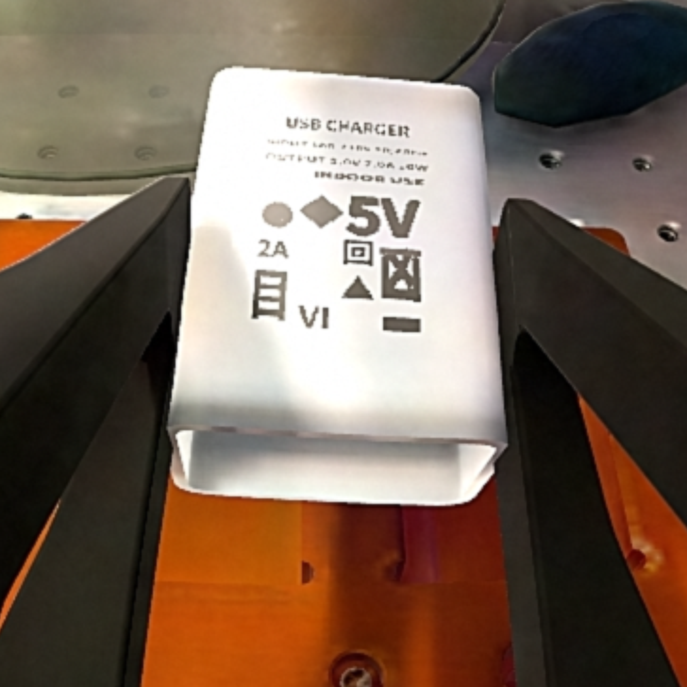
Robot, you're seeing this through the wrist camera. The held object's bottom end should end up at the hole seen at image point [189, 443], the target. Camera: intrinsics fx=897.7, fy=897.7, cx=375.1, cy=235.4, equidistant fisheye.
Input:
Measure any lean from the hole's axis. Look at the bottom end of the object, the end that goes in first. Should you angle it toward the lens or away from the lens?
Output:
toward
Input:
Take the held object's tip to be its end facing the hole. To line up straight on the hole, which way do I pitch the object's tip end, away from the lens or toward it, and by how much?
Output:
Toward the lens, 12°
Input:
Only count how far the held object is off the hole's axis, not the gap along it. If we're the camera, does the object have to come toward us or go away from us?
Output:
away from us
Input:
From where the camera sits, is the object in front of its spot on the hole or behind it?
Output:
in front
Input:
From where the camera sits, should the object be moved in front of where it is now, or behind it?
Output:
behind
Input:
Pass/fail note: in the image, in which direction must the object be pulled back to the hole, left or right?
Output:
Left
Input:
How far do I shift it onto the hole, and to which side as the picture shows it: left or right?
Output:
20.6 mm to the left
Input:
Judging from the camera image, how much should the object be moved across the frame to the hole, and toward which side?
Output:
20.6 mm toward the left
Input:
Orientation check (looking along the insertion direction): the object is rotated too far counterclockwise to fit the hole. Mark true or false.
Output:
False
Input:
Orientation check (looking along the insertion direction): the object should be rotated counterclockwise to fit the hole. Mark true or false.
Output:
True
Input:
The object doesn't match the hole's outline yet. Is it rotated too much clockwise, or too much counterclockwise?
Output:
It's rotated too much clockwise.
